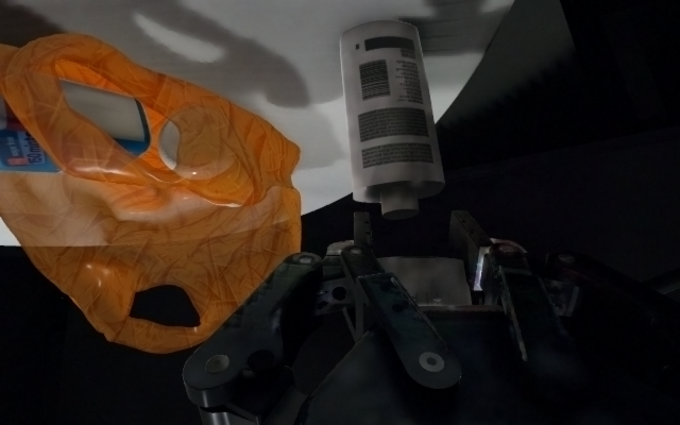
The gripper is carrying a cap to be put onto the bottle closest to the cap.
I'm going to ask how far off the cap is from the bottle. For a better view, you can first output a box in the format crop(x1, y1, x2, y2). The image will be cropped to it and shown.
crop(320, 170, 480, 330)
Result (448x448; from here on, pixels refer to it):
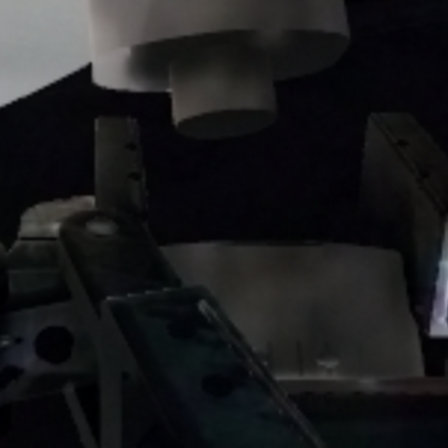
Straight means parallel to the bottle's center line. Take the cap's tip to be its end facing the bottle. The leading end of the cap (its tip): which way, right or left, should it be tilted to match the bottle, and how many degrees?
Left, 3°
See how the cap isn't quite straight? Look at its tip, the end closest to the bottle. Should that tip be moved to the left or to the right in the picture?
Left
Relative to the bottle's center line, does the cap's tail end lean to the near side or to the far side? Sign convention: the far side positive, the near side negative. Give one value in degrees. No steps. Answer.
-9
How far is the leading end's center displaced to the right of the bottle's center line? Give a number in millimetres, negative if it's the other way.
2.6
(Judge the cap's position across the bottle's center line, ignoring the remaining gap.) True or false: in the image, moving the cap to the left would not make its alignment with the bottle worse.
True
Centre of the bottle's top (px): [226, 124]
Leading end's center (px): [261, 266]
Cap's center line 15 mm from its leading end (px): [267, 356]
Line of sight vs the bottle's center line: 74°
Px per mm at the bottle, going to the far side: 1.6
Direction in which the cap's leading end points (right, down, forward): [0.02, -0.91, 0.42]
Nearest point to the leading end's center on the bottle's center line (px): [245, 267]
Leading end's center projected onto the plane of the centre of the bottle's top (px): [241, 122]
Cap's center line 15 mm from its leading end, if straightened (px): [273, 358]
